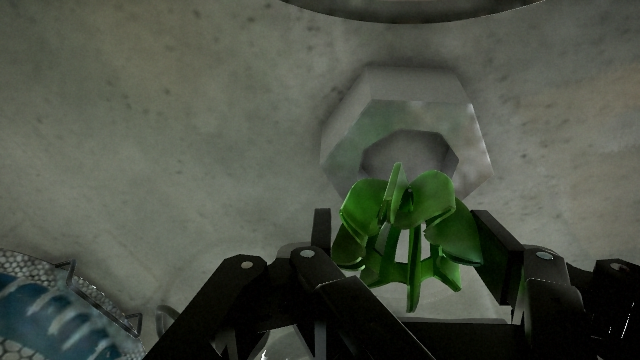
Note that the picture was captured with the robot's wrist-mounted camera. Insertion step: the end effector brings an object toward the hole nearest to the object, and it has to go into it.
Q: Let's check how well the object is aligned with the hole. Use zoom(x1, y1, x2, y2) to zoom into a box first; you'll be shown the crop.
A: zoom(280, 100, 520, 340)
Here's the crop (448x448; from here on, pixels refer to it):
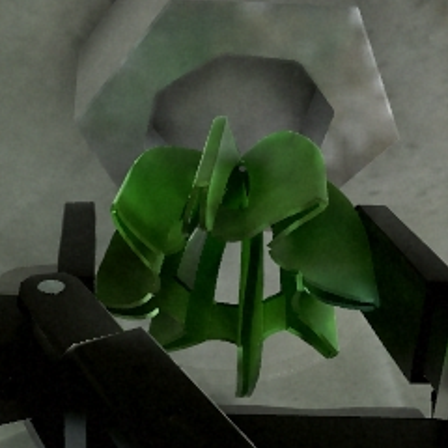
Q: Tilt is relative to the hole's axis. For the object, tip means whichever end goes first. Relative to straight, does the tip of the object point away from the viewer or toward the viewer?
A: away
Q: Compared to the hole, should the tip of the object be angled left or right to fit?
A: Left.
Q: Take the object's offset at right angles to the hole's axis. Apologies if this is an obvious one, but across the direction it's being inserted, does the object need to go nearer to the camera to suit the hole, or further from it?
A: nearer
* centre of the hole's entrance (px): (236, 131)
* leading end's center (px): (242, 168)
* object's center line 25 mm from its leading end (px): (234, 226)
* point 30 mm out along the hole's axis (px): (252, 206)
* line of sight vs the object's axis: 34 degrees
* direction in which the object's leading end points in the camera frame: [0.27, -0.53, 0.80]
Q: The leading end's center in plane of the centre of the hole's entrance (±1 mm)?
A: no
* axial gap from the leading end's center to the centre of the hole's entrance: 13 mm
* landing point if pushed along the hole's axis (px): (235, 138)
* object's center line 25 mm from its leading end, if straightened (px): (257, 237)
